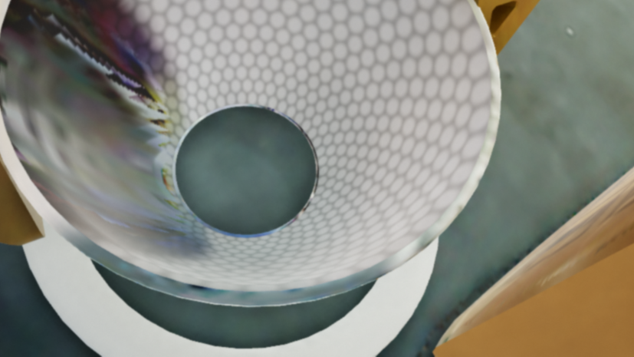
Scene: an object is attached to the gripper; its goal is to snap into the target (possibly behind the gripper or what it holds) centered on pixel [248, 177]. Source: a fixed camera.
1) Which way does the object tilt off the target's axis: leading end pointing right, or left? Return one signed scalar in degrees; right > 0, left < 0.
6
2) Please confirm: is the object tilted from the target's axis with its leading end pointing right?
yes
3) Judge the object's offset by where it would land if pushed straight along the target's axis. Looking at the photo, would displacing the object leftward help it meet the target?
No
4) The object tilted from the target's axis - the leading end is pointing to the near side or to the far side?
far side
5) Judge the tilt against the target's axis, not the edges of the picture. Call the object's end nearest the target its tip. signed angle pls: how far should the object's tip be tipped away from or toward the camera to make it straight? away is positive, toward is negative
-7°
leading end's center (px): (247, 167)
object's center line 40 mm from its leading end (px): (258, 67)
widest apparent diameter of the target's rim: 347 px
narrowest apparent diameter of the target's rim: 305 px
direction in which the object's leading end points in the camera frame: [-0.18, 0.43, 0.88]
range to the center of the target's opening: 14.6 cm
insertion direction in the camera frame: [-0.32, 0.49, 0.81]
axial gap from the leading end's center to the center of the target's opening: 3.6 mm
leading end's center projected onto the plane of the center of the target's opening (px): (243, 175)
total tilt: 9 degrees
